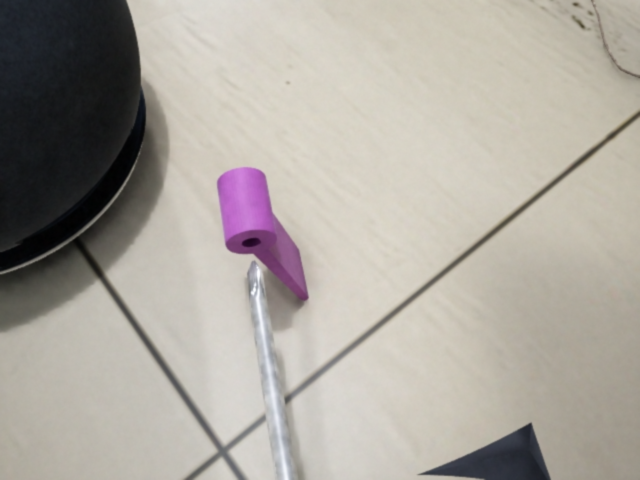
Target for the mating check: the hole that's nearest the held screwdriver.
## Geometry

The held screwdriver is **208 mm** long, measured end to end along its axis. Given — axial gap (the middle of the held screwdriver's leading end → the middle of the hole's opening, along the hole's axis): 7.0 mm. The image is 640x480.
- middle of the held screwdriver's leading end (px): (253, 261)
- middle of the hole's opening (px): (251, 242)
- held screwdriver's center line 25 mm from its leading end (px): (263, 327)
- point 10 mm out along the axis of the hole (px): (256, 269)
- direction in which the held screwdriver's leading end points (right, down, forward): [-0.19, -0.76, 0.62]
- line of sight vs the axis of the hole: 62 deg
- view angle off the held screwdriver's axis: 52 deg
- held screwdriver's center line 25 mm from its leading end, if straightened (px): (265, 334)
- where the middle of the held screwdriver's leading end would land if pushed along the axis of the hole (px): (250, 242)

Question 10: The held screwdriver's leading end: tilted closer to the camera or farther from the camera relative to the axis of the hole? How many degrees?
12 deg farther

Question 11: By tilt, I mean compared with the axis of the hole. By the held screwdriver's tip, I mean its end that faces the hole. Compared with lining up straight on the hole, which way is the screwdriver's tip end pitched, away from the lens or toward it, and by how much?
Away from the lens, 12°
